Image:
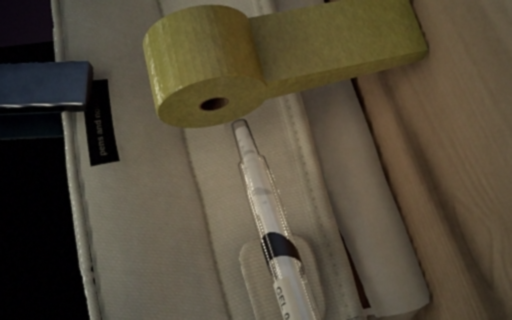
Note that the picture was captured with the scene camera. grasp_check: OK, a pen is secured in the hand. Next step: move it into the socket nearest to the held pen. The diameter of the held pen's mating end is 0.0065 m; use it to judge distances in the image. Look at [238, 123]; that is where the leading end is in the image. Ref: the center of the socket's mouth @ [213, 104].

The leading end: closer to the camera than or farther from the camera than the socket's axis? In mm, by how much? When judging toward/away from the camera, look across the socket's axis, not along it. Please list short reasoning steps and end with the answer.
Leading end at [238, 123], socket at [213, 104]
Gap along the axis ≈ 6.0 mm
Pushed straight in, it lands at [234, 107]
Its miss has a component of 7.8 px farther from the camera
Scale that way ≈ 1.21 px/mm
Offset = 7.8 / 1.21 = 6.4 mm
Answer: 6.4 mm farther

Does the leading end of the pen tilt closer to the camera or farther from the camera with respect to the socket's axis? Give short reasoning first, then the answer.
If it were straight, the pen would be seen about 68° from end-on
It's seen about 57° from end-on
Its tail end leans 68 - 57 = 11° closer to the camera, so its leading end points farther from the camera
Answer: Farther

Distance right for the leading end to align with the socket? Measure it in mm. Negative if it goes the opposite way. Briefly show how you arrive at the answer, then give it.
Leading end at [238, 123], socket at [213, 104]
Gap along the axis ≈ 6.0 mm
Pushed straight in, it lands at [234, 107]
Its miss has a component of 19.8 px right
Scale that way ≈ 2.96 px/mm
Offset = 19.8 / 2.96 = 6.7 mm
Answer: -6.7

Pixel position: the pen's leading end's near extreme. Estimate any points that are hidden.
[237, 118]

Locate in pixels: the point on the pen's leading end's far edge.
[239, 127]

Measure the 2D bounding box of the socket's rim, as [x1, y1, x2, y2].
[200, 97, 226, 110]

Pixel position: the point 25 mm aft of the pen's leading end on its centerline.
[259, 185]

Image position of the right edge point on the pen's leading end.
[246, 120]

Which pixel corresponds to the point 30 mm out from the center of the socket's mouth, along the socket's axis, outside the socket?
[234, 189]

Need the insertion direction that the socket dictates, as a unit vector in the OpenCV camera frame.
[-0.24, -0.92, 0.30]

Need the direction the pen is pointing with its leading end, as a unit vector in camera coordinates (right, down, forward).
[-0.27, -0.83, 0.49]

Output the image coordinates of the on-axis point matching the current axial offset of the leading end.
[217, 120]

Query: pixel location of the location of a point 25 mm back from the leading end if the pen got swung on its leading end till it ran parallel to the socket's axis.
[256, 192]

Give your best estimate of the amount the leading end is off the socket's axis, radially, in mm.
9.3
